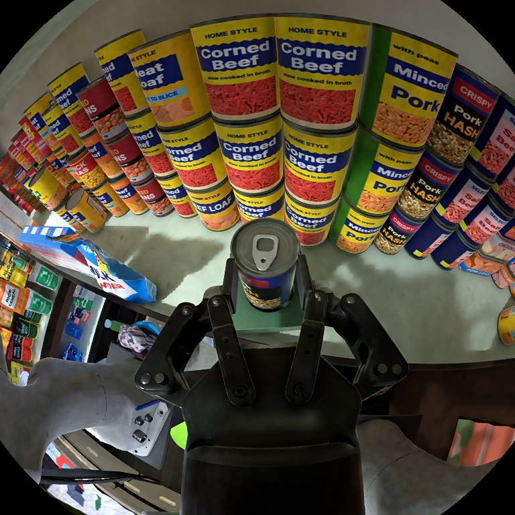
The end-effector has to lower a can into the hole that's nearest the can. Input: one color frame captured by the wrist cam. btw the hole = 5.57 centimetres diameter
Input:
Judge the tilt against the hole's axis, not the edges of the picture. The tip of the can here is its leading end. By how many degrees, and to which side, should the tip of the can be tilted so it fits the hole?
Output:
3.6° to the right
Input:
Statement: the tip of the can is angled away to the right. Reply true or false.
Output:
false
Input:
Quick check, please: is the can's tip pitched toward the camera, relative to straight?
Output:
Yes
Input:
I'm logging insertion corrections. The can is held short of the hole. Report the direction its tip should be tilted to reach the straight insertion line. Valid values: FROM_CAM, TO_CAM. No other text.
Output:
FROM_CAM
